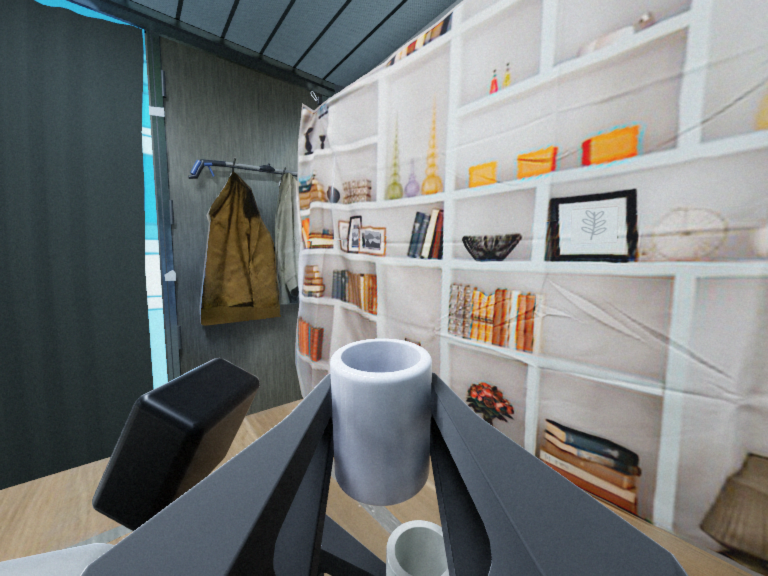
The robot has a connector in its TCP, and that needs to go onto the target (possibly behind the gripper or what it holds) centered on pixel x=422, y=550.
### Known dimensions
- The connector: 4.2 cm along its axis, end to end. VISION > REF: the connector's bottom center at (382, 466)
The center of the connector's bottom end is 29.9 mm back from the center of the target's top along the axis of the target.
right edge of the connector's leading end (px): (429, 468)
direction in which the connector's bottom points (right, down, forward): [0.01, 0.98, 0.18]
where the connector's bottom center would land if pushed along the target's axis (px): (382, 544)
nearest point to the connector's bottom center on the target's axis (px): (422, 470)
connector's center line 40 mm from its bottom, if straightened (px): (381, 356)
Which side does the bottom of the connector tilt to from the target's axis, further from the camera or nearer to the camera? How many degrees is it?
further, 6°
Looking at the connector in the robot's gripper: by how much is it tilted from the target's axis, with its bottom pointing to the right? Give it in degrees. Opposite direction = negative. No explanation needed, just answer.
0
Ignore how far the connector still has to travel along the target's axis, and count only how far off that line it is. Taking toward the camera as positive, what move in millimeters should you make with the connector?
1 mm
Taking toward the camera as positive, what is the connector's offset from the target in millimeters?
-1 mm
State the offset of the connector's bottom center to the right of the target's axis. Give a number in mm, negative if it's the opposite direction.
-14
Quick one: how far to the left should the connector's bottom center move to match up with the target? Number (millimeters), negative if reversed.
-14
